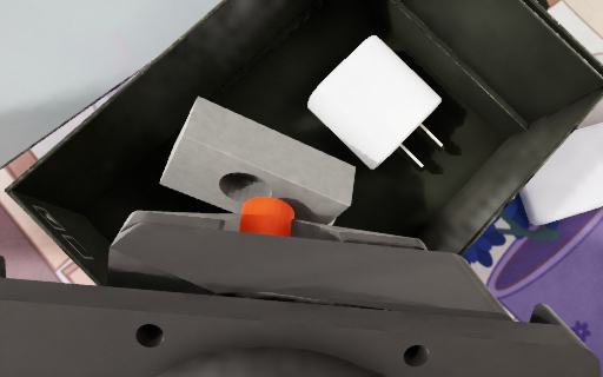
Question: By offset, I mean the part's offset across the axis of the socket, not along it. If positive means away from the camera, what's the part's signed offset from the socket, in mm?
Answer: +2 mm

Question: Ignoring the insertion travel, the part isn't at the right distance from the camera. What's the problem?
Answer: It's too far from the camera.

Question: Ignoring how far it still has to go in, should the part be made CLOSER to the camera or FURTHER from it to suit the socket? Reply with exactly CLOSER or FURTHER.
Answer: CLOSER

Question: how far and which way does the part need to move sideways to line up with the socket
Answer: 10 mm left

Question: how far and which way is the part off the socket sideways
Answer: 10 mm right

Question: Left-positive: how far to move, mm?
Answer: 10 mm

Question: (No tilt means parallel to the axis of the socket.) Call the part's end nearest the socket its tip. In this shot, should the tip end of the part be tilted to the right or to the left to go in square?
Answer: It should be tilted to the right.

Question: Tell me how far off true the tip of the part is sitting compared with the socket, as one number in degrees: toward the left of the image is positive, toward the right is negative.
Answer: 3°
